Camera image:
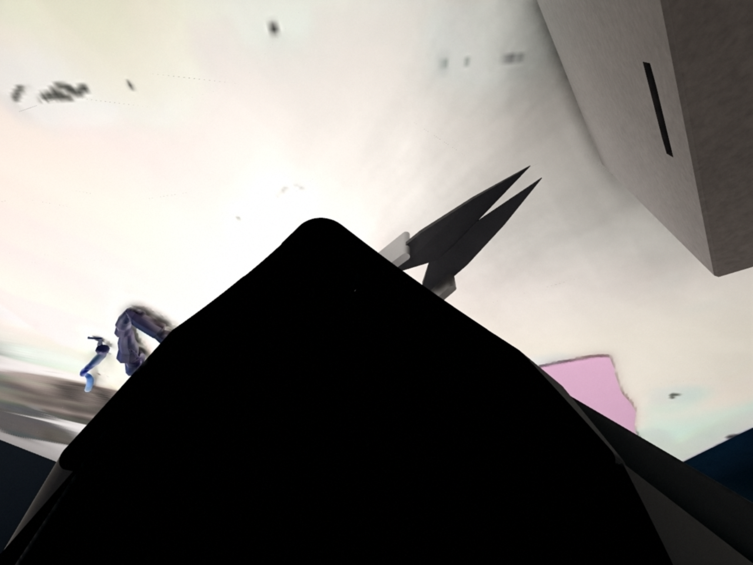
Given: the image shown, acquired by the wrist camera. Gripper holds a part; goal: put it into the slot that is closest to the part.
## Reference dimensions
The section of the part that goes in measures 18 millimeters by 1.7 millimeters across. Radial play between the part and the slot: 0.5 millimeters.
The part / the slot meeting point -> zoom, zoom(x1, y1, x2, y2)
zoom(303, 0, 753, 450)
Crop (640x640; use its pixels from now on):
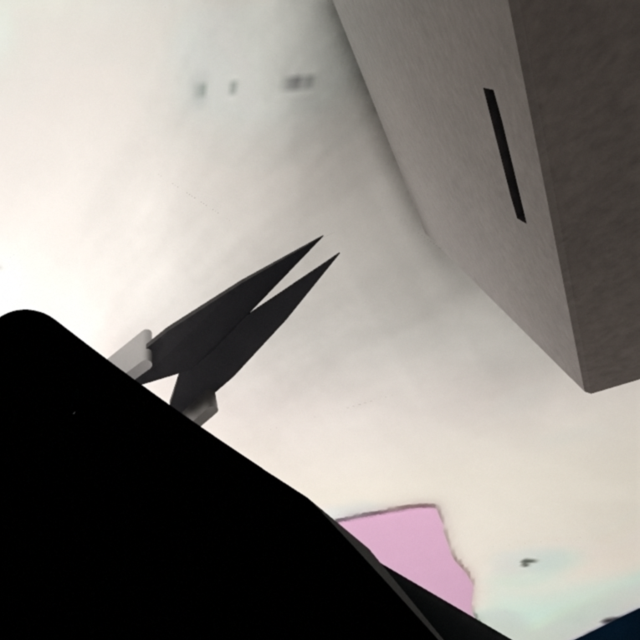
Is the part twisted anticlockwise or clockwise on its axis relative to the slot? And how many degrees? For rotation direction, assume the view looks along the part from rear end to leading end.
Clockwise, 5°
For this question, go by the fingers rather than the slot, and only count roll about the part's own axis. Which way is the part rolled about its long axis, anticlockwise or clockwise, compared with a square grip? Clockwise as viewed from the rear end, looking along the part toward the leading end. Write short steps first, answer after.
Across its leading end, its midline runs from (321, 233) to (341, 254)
Square in the fingers, that would run from (320, 231) to (342, 256)
So it's rolled about 12° clockwise
Answer: Clockwise
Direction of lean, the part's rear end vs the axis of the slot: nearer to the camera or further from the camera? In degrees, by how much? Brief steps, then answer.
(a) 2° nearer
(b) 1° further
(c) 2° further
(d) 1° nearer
If it were straight, the part would be seen about 89° from end-on
It's seen about 91° from end-on
Its rear end leans 91 - 89 = 2° further from the camera, so its leading end points nearer to the camera
Answer: c
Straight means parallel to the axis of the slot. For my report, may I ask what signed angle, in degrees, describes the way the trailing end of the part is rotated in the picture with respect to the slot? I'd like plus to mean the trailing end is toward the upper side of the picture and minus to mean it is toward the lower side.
-10°
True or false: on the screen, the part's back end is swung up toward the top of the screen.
False
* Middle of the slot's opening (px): (506, 160)
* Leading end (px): (331, 244)
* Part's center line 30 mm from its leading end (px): (185, 365)
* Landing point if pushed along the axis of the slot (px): (497, 143)
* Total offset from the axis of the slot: 2.3 mm
